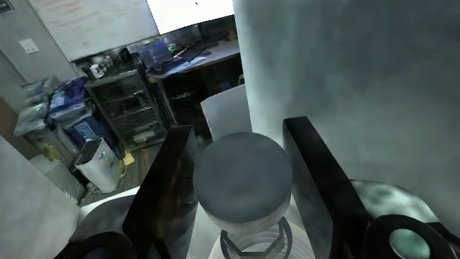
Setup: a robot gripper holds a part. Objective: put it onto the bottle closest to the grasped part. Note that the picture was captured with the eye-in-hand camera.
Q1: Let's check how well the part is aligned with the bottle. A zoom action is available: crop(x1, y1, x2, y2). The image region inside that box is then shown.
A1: crop(170, 109, 320, 259)
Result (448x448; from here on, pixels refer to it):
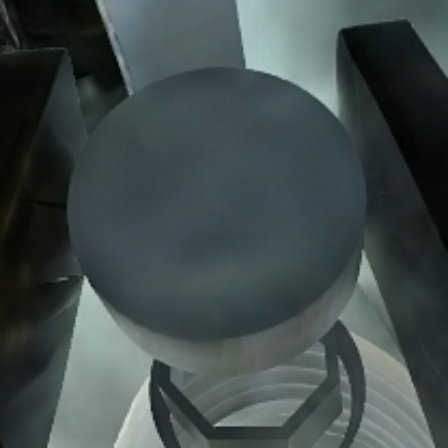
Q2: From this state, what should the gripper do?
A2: Swing the part's top 12° further from the camera, pivoting on its lower end. Move the part 2.0 mm nearer to the camera. Then push it straight on.
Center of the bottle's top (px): (246, 347)
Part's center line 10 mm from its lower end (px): (213, 190)
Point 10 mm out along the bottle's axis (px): (235, 302)
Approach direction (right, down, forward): [0.18, 0.75, 0.64]
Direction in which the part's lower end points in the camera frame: [0.15, 0.60, 0.78]
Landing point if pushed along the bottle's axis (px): (246, 330)
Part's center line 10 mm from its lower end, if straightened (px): (209, 172)
